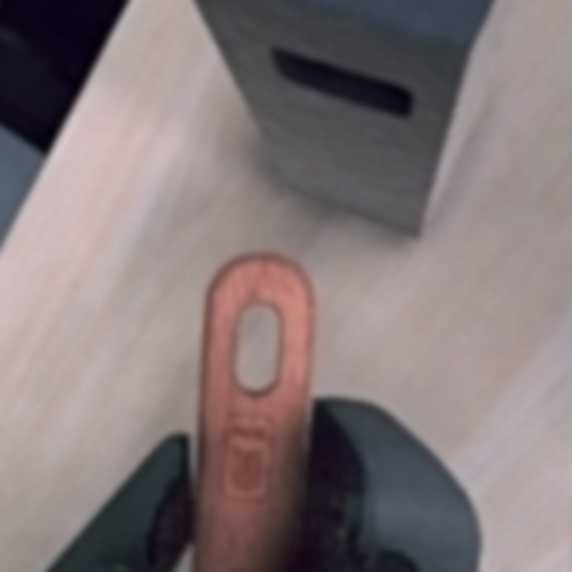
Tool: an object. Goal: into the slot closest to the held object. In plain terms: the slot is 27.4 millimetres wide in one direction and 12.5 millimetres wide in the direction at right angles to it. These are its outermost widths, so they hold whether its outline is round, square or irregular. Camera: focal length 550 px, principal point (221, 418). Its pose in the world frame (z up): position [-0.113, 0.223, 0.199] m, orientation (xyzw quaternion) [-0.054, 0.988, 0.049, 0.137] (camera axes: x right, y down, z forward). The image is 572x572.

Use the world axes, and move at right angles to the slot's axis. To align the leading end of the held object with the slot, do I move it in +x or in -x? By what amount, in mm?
-x, 4.8 mm
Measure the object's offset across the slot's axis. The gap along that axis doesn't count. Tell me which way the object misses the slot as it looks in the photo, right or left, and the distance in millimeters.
Left, 1.1 millimeters
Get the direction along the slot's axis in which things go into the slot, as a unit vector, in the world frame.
[-0.32, -0.95, 0.00]
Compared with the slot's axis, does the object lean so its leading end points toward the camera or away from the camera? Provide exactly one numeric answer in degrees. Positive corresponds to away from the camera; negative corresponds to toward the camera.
1
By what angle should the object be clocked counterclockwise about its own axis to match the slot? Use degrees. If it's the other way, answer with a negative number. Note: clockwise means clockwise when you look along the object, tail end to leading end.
14
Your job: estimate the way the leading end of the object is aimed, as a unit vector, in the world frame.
[0.02, -1.00, 0.07]
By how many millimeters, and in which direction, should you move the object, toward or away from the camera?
15.2 mm toward the camera
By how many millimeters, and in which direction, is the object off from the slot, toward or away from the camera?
15.2 mm away from the camera
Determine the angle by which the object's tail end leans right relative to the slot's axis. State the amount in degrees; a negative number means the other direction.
20
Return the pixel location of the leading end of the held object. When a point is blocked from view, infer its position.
(263, 253)
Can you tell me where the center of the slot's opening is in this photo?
(341, 84)
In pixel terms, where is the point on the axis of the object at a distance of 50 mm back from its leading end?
(248, 473)
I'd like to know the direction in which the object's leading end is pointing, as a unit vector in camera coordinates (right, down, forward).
[0.06, -0.98, -0.17]
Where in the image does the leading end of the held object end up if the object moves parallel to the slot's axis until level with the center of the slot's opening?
(323, 111)
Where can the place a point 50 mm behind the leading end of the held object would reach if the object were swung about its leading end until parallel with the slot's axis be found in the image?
(178, 455)
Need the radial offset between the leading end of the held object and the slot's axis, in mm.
15.2 mm
